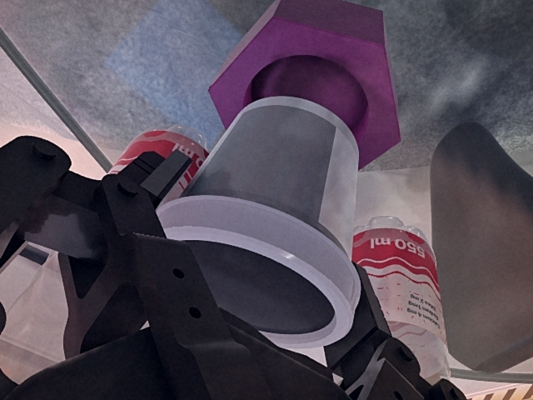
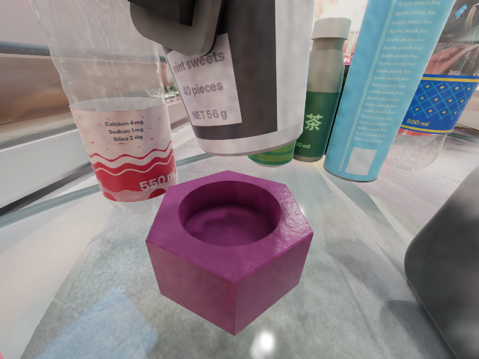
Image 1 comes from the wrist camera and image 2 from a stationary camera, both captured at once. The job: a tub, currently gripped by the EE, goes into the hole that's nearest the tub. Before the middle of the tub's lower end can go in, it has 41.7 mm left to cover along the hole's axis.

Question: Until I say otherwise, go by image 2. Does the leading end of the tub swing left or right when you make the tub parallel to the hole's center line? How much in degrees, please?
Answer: 11.2° left
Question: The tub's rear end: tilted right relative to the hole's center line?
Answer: no
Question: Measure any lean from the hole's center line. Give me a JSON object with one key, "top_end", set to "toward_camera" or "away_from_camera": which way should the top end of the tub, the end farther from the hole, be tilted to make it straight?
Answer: {"top_end": "toward_camera"}
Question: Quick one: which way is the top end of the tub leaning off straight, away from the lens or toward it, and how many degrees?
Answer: Away from the lens, 3.3°
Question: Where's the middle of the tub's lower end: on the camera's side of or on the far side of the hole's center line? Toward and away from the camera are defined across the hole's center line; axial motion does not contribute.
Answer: far side
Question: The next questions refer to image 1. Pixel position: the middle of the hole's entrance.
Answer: (304, 116)
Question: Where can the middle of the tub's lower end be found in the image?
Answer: (294, 147)
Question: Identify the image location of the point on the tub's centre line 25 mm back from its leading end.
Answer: (277, 193)
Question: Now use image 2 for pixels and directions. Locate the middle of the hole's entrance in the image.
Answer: (230, 206)
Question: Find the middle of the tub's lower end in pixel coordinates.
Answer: (249, 138)
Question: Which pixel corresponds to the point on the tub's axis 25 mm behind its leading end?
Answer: (242, 85)
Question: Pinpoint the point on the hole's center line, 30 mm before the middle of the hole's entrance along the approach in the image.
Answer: (230, 161)
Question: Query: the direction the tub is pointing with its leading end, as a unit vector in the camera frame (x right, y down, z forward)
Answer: [0.16, 0.88, 0.44]
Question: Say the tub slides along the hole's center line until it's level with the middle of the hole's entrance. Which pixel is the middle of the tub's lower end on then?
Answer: (245, 203)
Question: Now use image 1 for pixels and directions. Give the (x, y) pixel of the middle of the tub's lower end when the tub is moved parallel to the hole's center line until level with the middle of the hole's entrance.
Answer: (305, 97)
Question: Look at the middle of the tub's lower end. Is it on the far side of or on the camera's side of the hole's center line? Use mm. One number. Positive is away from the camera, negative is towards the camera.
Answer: -9.8
